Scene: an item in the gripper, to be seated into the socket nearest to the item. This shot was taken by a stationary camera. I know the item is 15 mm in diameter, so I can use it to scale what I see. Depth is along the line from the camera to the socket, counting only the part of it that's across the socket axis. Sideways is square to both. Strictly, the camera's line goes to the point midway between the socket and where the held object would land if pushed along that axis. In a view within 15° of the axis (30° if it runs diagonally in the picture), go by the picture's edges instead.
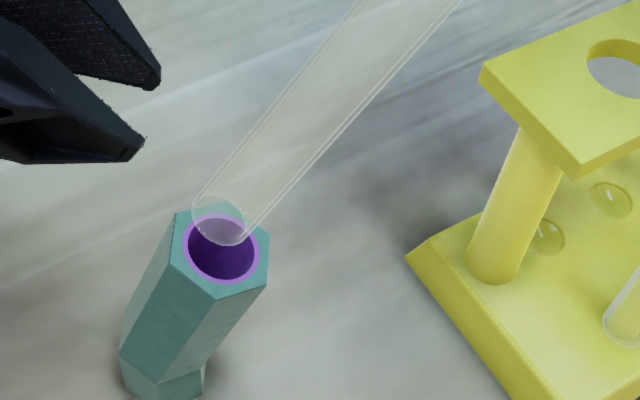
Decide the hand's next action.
Tilt the item's back end 6° left and 9° to the near side, pivoting on its leading end. Move the item 4 mm right and 5 mm to the near side. Then slide it straight in.
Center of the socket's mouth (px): (221, 248)
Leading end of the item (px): (219, 219)
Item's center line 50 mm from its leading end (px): (334, 85)
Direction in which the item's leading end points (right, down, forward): [-0.53, 0.54, 0.66]
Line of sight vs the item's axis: 44°
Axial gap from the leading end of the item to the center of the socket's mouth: 3 mm
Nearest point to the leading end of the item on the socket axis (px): (224, 243)
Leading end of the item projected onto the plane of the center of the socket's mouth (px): (216, 224)
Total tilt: 11°
